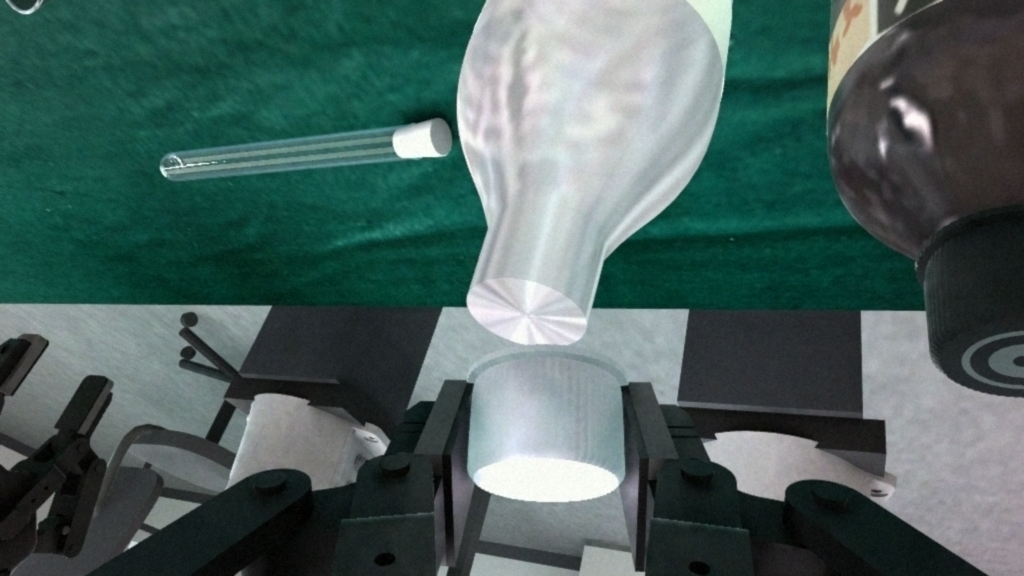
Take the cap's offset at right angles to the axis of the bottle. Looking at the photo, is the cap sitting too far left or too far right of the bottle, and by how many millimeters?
Too far right, 7.9 mm
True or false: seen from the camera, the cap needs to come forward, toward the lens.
True
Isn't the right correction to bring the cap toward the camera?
Yes
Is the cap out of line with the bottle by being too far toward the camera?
No
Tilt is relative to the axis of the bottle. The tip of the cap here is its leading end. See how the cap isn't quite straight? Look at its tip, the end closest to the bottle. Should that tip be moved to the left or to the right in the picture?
Right
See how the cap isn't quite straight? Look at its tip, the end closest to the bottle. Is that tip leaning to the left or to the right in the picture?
Left
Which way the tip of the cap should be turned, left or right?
It should be turned to the right.
